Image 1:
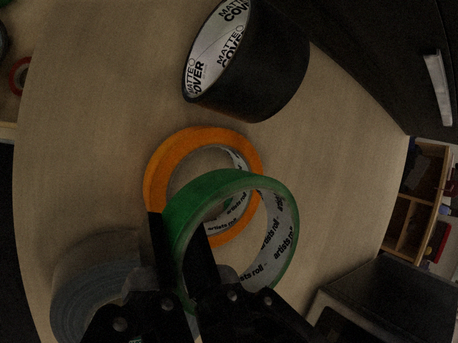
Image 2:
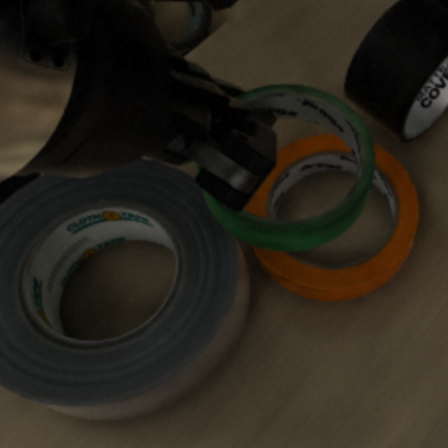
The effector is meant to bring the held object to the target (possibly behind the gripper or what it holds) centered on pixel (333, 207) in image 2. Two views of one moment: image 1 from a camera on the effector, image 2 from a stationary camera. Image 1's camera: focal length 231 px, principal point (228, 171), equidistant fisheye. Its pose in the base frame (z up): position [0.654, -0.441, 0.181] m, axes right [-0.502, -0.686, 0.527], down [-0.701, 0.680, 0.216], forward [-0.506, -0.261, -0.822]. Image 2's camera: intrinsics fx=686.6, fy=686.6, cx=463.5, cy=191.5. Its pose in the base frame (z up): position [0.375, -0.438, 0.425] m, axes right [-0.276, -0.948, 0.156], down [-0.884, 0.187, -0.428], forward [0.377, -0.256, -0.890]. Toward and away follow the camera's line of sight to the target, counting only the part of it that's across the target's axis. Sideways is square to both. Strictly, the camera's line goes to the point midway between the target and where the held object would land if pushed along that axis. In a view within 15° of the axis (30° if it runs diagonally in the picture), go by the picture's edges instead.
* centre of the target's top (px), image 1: (213, 193)
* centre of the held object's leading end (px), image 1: (221, 239)
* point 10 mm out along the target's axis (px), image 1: (219, 196)
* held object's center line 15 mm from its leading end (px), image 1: (235, 248)
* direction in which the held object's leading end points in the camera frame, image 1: [-0.56, -0.17, 0.81]
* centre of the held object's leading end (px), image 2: (289, 176)
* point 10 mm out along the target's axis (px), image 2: (333, 200)
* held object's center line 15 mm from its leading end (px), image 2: (288, 163)
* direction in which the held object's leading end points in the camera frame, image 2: [-0.21, 0.45, 0.87]
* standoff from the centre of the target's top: 48.4 mm
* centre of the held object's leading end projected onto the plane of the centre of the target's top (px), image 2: (294, 211)
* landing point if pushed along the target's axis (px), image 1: (191, 211)
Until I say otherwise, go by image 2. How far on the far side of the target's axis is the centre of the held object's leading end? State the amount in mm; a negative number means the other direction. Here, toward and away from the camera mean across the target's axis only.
-0.3
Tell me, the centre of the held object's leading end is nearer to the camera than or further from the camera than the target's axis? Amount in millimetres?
nearer, 0.3 mm
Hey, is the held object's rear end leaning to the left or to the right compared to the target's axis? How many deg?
right, 3°
